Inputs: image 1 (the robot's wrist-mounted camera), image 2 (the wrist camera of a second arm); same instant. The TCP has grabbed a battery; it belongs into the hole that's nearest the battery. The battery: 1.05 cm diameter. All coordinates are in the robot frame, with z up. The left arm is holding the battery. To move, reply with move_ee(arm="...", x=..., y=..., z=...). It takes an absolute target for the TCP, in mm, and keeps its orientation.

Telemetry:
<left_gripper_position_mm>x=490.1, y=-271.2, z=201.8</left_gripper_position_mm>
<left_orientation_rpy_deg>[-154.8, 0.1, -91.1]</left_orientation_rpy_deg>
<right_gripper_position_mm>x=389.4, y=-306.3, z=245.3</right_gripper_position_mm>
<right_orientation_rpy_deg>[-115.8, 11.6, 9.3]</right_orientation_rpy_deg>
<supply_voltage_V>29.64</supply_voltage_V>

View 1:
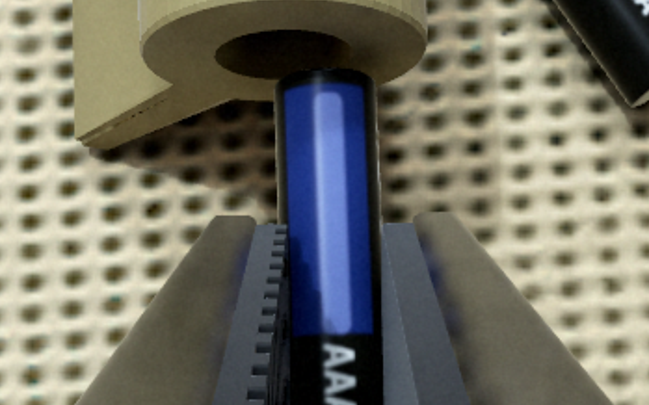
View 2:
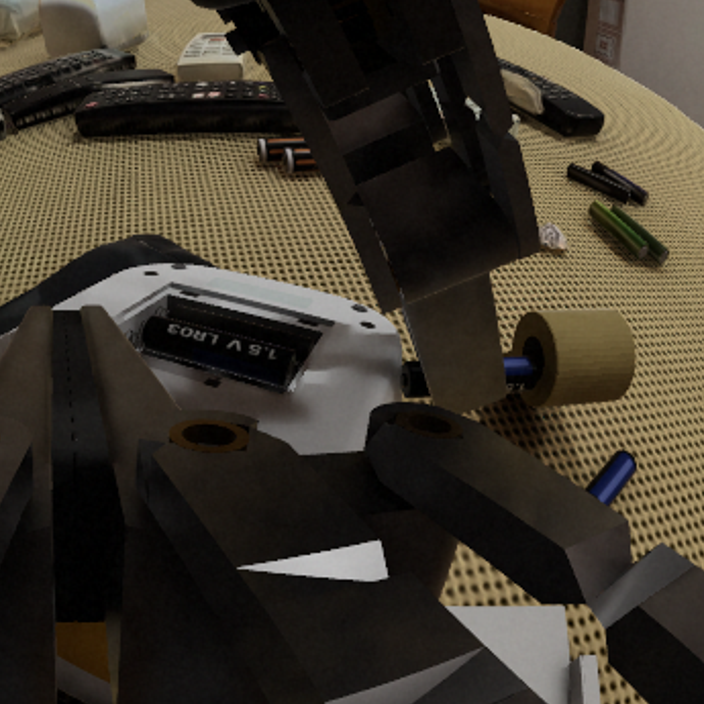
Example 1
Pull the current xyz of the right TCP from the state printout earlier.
x=389.4, y=-306.3, z=245.3
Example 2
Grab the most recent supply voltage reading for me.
29.64 V
